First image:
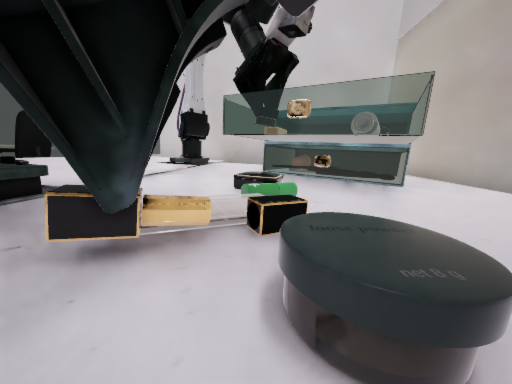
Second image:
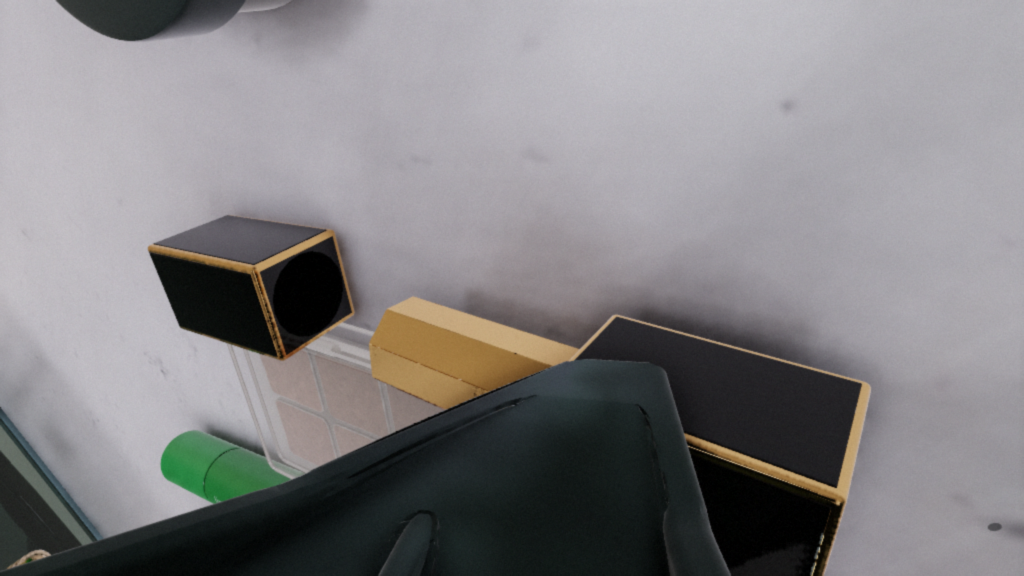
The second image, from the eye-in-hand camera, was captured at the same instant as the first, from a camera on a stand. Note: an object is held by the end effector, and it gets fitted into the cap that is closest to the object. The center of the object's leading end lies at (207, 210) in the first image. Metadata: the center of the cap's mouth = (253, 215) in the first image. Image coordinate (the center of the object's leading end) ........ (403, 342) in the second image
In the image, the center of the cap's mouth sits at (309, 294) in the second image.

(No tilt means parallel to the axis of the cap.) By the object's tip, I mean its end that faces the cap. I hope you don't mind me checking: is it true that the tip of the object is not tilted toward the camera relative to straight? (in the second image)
Yes
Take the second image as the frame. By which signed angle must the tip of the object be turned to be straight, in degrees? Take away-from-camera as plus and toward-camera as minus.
-2°
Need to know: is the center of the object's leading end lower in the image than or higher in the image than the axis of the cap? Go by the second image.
lower
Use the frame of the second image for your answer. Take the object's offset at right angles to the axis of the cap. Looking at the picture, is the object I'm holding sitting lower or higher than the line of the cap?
lower
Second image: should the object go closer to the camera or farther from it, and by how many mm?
farther from the camera, 4 mm
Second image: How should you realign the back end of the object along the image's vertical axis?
Tilt it up
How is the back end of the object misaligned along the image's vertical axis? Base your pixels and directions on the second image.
Tilted down
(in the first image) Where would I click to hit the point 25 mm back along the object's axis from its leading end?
(163, 210)
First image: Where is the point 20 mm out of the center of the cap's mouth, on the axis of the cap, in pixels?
(225, 218)
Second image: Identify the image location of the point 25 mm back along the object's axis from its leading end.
(515, 384)
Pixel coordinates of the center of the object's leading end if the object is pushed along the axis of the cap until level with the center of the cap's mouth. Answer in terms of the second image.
(290, 313)
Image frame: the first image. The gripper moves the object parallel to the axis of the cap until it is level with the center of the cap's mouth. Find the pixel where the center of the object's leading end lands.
(252, 206)
